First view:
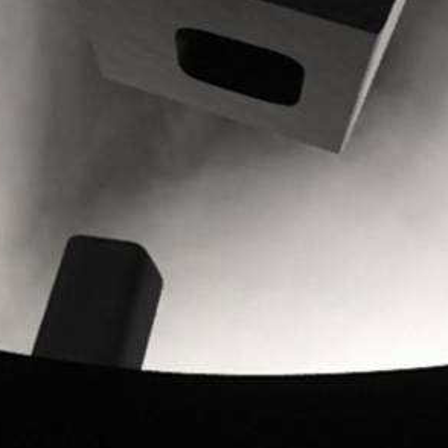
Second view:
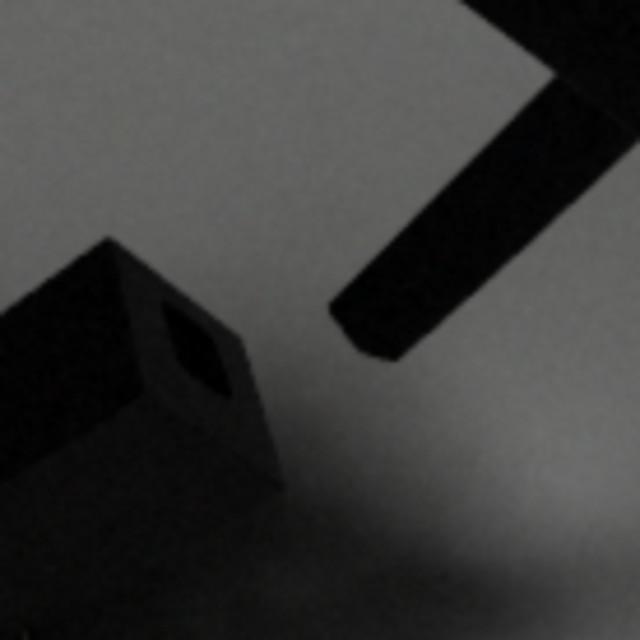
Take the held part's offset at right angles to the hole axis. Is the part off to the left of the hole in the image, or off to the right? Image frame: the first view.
It's off to the left.

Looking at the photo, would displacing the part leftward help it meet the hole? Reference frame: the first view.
No

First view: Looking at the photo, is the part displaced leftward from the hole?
Yes

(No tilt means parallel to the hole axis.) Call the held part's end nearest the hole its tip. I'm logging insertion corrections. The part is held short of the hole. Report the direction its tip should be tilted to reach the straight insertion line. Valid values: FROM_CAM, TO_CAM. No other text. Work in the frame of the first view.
TO_CAM

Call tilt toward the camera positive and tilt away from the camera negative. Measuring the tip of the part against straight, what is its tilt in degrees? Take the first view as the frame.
-8°

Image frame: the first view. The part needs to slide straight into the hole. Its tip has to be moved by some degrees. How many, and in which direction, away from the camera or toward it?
8 degrees, toward the camera.

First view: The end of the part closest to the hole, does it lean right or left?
It leans left.

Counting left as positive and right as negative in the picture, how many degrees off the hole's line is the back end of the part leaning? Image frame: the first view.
-6°

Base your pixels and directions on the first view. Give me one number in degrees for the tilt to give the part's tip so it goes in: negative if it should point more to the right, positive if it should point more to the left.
-6°

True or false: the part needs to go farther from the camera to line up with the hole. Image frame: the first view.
False
